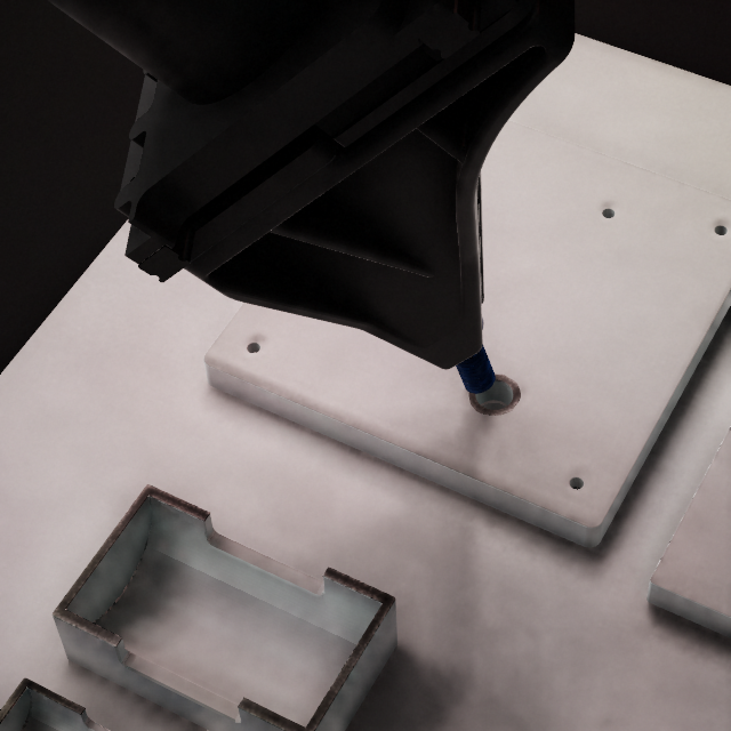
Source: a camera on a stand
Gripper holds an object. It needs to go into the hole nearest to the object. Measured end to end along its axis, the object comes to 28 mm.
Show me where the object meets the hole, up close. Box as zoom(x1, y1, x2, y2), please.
zoom(400, 320, 520, 440)
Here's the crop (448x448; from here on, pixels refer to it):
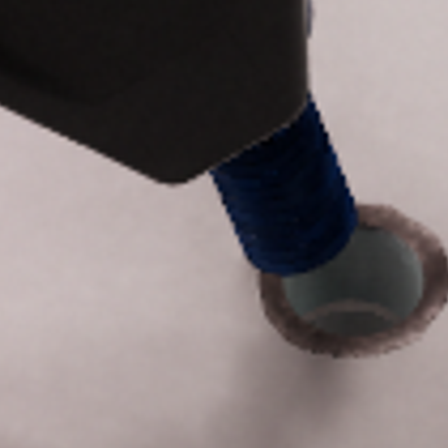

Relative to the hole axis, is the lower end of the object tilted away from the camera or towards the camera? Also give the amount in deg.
Towards, 3 deg

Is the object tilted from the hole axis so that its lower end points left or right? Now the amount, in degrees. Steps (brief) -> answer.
Lower end at (300, 230)
10 mm back along its center line: (260, 134)
If it were straight, that would be at (301, 138)
The difference has a component of 40.9 px left
At about 15.54 px/mm, that's 40.9 / 15.54 = 2.6 mm
Its rear end leans asin(2.6 / 10) = 15° that way, so its lower end points right
Final answer: Right, 15 deg

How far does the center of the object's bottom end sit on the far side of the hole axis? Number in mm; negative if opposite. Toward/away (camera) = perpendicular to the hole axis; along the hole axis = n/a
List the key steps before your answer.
Lower end at (300, 230), hole at (353, 279)
Gap along the axis ≈ 6.5 mm
Pushed straight in, it lands at (299, 288)
Its miss has a component of 9.5 px towards the camera
Scale that way ≈ 12.24 px/mm
Offset = 9.5 / 12.24 = 0.8 mm
Final answer: -0.8
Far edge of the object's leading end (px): (302, 182)
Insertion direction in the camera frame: [0.04, 0.60, 0.80]
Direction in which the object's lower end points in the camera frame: [0.30, 0.62, 0.72]
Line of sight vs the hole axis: 36 deg
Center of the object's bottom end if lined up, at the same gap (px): (355, 221)
